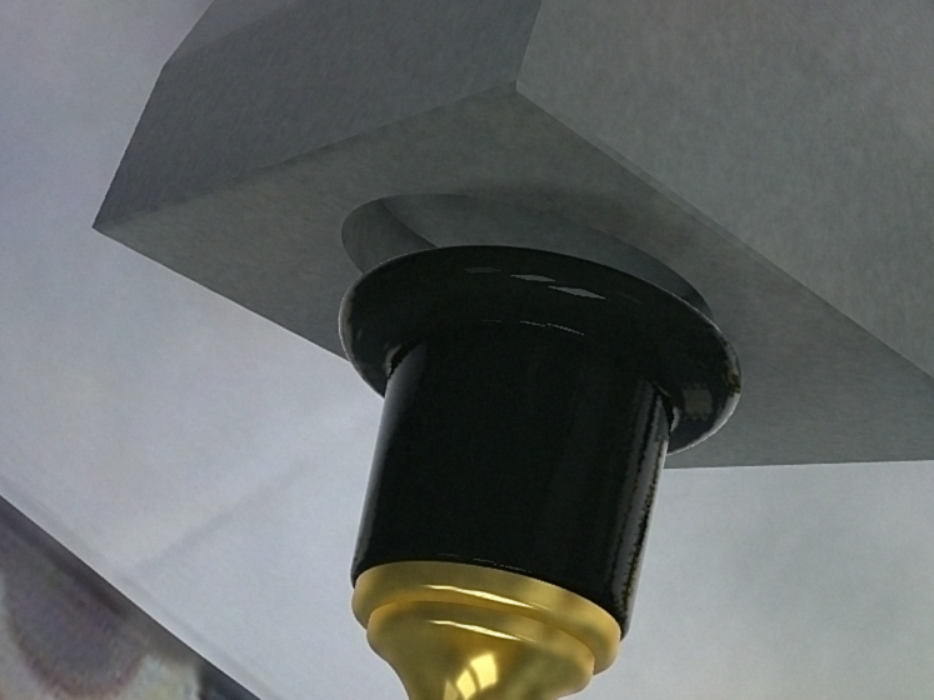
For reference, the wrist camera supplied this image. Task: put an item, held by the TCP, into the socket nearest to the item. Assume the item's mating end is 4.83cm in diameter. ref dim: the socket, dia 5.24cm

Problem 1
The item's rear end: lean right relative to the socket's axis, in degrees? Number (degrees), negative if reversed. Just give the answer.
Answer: 4
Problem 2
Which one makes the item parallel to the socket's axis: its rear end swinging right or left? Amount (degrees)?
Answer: Left, 4°
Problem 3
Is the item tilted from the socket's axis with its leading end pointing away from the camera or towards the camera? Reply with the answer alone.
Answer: Away
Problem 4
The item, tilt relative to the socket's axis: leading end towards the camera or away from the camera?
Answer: Away
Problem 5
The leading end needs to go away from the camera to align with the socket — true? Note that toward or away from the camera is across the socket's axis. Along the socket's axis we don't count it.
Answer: Yes
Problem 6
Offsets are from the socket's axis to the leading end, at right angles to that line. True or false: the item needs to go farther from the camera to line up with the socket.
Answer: True
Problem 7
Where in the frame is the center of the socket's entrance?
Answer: [526, 289]
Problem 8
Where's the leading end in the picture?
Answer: [539, 355]
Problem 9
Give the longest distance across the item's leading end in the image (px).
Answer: 408 px
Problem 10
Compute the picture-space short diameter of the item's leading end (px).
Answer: 187 px
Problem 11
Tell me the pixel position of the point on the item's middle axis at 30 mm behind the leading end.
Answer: [490, 599]
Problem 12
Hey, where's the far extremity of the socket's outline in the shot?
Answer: [510, 349]
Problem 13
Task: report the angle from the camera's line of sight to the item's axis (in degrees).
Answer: 63°
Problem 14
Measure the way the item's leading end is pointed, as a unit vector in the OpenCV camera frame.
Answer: [0.17, -0.83, 0.54]
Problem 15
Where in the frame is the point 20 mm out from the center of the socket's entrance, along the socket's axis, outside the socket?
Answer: [485, 426]
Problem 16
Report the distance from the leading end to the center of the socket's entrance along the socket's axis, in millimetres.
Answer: 15 mm
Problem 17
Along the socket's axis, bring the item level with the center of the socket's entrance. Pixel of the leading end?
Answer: [571, 241]
